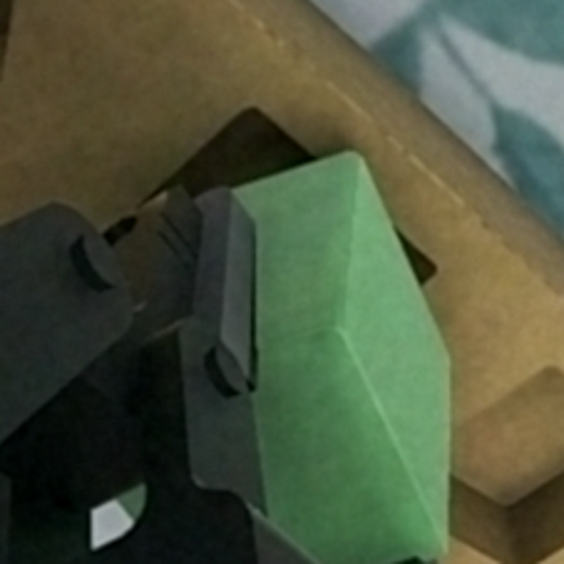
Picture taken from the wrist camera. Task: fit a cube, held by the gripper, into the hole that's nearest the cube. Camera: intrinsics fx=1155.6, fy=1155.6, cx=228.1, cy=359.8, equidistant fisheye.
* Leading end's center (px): x=284, y=294
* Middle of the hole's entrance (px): x=254, y=271
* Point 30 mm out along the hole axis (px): x=254, y=413
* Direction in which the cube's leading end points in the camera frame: [0.15, -0.63, 0.76]
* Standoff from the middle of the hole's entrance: 4.7 mm
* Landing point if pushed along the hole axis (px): x=283, y=275
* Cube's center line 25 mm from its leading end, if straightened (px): x=288, y=415
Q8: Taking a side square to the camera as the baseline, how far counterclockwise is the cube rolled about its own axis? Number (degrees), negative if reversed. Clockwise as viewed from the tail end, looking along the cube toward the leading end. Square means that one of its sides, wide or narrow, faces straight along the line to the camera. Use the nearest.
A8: 33
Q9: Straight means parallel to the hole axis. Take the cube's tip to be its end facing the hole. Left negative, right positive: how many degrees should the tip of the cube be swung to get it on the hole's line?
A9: -8°
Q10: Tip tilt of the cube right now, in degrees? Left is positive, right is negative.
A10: -8°
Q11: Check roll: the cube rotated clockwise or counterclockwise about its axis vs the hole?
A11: Clockwise
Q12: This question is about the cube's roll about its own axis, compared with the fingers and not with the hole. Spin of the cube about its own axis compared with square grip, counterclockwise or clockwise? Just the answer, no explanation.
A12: Clockwise
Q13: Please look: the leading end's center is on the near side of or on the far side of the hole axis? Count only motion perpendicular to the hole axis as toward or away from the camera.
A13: Far side
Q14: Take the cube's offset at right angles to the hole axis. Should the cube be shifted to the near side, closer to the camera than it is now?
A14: Yes
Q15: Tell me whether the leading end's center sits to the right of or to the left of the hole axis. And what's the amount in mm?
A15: Right, 4.3 mm
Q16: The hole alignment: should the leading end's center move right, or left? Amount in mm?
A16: Left, 4.3 mm
